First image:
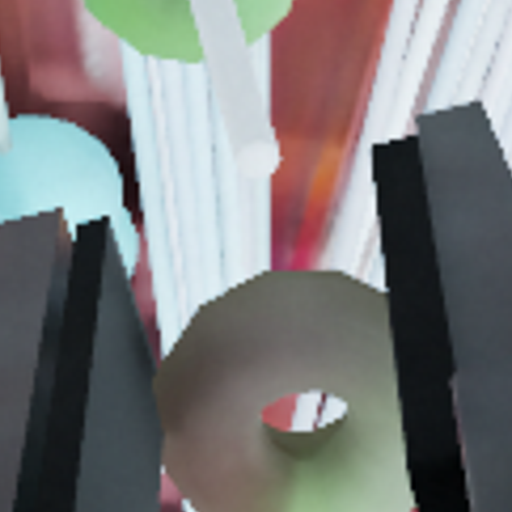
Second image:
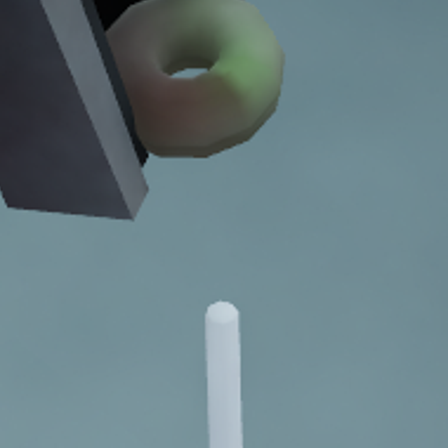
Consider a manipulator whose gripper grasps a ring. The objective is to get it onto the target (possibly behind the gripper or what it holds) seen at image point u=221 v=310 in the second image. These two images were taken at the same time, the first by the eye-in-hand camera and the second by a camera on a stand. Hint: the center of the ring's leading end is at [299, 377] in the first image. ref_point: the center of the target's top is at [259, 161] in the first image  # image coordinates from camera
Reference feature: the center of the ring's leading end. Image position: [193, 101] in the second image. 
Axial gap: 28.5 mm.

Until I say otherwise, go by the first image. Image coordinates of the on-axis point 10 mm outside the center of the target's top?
[283, 236]

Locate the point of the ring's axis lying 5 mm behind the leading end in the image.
[304, 423]

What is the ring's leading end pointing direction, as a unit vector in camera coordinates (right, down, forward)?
[-0.10, -0.55, 0.83]

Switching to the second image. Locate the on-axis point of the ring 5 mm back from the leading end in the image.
[188, 64]

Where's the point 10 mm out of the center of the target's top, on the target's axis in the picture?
[220, 236]

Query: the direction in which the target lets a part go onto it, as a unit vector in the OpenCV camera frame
[0.01, 0.69, 0.73]

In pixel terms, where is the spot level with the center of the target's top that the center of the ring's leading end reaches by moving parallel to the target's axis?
[197, 317]

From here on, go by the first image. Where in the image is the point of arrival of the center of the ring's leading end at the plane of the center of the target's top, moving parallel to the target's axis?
[228, 146]

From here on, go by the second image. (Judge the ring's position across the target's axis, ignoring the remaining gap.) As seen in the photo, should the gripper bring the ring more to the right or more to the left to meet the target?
It should bring it more to the right.

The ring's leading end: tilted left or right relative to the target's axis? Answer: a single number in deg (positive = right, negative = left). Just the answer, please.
5

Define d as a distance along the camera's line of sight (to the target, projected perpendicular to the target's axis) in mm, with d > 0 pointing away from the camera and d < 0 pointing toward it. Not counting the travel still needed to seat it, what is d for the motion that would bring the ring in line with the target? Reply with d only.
1

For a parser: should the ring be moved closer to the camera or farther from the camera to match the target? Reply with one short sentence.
It should be moved farther from the camera.

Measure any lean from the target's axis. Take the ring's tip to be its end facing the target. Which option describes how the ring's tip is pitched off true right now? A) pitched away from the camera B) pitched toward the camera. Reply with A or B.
A

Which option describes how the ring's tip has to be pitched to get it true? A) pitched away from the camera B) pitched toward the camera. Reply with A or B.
B
